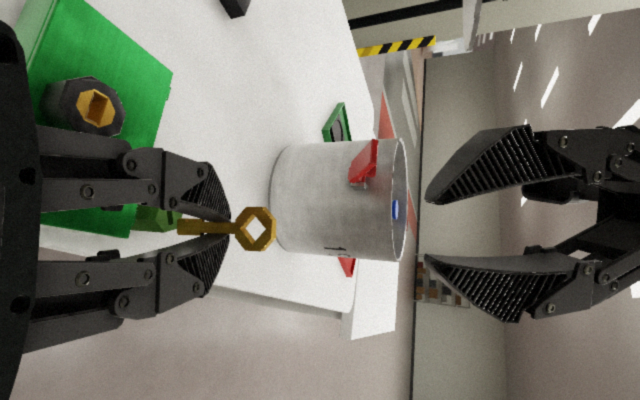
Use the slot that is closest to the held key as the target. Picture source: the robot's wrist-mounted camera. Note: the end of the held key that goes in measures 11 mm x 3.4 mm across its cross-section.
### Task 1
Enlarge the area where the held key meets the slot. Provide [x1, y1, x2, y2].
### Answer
[140, 160, 240, 260]
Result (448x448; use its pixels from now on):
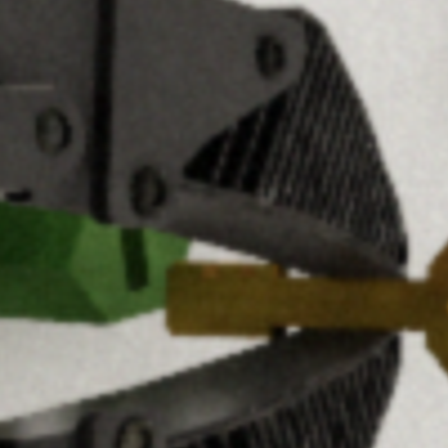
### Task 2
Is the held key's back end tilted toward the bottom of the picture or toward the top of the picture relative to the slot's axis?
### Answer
Up
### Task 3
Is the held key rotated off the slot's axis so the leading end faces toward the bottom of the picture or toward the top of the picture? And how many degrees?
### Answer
Down, 1.5 degrees
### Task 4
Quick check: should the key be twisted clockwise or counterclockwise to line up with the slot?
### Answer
counterclockwise
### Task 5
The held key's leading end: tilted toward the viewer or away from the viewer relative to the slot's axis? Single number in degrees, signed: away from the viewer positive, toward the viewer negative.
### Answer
0.6
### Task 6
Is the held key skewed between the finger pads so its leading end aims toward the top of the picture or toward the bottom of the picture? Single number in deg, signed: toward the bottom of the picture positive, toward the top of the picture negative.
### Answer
-0.1
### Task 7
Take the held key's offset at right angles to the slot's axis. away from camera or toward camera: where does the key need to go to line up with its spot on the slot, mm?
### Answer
toward camera, 2.9 mm
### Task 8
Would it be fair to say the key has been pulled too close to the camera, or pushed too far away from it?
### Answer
pushed
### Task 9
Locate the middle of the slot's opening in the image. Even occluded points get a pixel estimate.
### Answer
(134,251)
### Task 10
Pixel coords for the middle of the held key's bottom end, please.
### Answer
(168,297)
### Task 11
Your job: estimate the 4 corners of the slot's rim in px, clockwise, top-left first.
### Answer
(118,215), (140,210), (150,286), (128,292)
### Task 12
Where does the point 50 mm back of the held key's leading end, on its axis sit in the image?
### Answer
(442,305)
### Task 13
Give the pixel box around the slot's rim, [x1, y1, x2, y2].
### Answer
[118, 210, 150, 292]
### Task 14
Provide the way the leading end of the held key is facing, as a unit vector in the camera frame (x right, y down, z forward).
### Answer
[-0.92, 0.01, 0.38]
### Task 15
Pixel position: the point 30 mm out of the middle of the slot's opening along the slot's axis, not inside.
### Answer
(291,259)
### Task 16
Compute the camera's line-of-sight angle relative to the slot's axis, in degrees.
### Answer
41.7 degrees
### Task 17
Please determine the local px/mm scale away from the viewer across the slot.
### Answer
5.6
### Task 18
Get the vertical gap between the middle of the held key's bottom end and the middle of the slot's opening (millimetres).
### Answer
4.5 mm
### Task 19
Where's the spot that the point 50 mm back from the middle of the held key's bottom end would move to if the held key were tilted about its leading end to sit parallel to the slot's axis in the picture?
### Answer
(443,315)
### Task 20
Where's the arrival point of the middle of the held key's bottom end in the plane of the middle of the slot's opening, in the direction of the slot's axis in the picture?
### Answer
(145,296)
